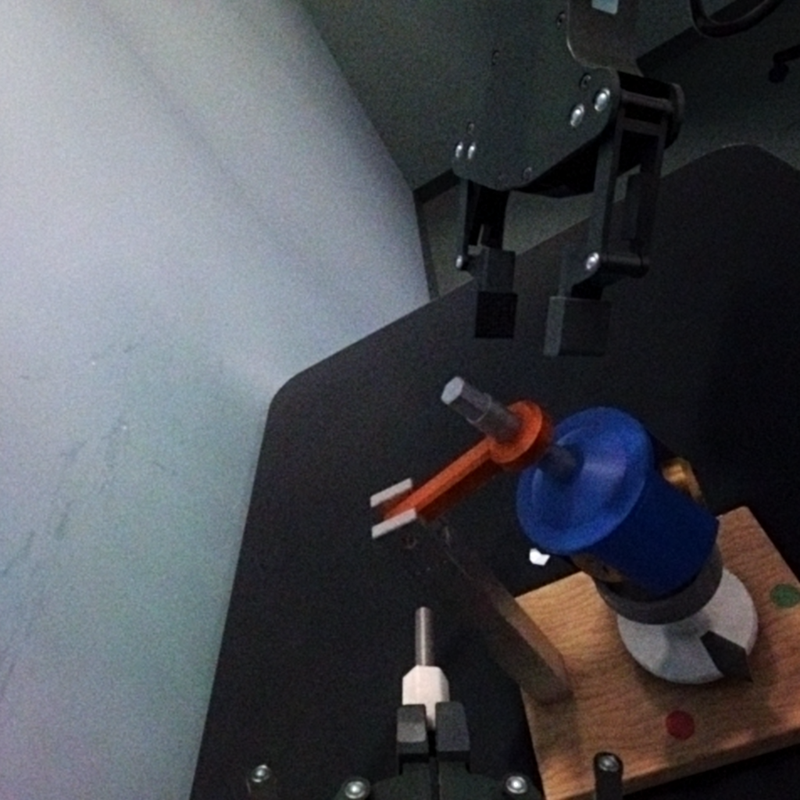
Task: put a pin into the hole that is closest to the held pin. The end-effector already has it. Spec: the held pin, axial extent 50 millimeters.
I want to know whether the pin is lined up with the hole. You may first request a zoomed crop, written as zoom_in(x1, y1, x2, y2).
zoom_in(270, 500, 500, 730)
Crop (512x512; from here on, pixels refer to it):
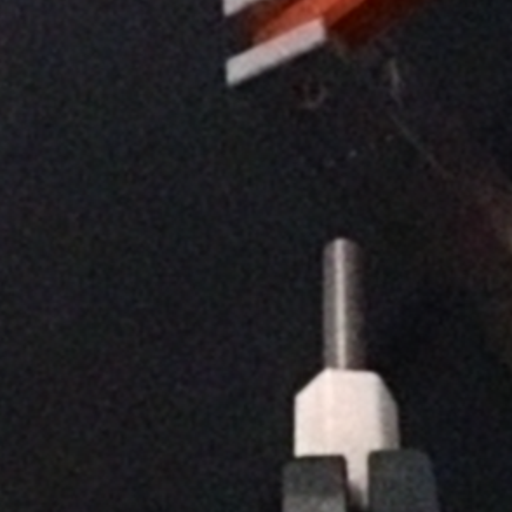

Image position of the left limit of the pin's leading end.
(324,249)

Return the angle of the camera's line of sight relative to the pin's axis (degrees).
46°

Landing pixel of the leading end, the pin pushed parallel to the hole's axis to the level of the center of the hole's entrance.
(326,98)

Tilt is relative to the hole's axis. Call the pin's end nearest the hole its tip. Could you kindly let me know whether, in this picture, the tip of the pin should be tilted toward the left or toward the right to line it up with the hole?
The tip should be tilted toward the left.

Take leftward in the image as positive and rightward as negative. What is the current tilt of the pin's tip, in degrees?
-4°

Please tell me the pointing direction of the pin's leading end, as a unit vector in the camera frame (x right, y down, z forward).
[0.02, -0.46, 0.89]

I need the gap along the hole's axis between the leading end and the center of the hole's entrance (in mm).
30.4 mm

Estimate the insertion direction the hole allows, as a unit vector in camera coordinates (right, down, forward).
[-0.06, -0.61, 0.79]

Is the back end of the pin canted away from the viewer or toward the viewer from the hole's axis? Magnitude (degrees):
Toward, 11°

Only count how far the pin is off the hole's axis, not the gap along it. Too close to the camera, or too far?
Too far.

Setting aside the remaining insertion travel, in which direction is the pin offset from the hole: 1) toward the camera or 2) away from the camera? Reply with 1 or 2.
2

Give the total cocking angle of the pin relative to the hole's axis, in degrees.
11°
